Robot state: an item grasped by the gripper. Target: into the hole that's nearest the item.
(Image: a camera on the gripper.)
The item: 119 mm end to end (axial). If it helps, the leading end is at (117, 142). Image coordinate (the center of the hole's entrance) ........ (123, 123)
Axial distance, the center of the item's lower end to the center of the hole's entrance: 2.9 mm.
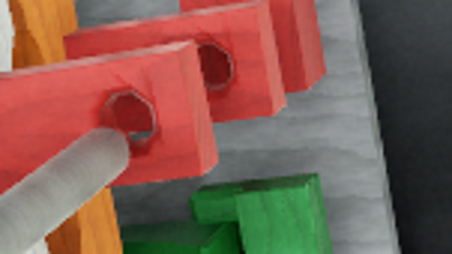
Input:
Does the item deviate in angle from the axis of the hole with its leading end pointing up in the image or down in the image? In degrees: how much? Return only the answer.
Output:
1° up
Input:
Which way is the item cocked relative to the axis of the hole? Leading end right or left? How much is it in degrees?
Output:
1° left
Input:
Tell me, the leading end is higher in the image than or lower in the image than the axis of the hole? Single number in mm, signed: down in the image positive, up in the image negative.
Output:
2
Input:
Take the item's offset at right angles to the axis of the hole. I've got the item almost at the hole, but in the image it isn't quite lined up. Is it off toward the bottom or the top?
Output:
bottom
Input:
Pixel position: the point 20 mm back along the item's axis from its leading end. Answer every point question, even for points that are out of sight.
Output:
(73, 176)
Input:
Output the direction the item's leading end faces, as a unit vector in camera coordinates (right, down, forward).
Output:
[0.46, -0.27, 0.85]
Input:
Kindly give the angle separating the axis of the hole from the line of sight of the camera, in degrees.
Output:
23
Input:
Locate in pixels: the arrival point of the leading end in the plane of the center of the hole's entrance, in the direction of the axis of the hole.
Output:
(123, 138)
